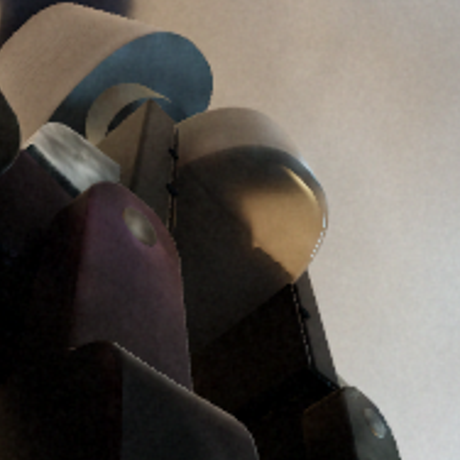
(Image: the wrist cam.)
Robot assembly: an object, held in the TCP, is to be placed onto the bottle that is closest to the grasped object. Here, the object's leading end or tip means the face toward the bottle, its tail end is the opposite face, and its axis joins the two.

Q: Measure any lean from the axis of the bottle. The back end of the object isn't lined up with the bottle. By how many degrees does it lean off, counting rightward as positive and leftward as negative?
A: -22.0°
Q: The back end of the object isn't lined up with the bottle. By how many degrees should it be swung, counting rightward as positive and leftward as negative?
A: +22.0°
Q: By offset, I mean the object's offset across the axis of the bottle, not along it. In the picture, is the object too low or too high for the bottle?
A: It's too low in the picture.
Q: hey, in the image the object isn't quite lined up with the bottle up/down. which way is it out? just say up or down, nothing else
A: down
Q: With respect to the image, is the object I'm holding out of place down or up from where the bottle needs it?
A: down
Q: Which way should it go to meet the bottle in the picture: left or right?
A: Left
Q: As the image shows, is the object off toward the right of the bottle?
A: Yes
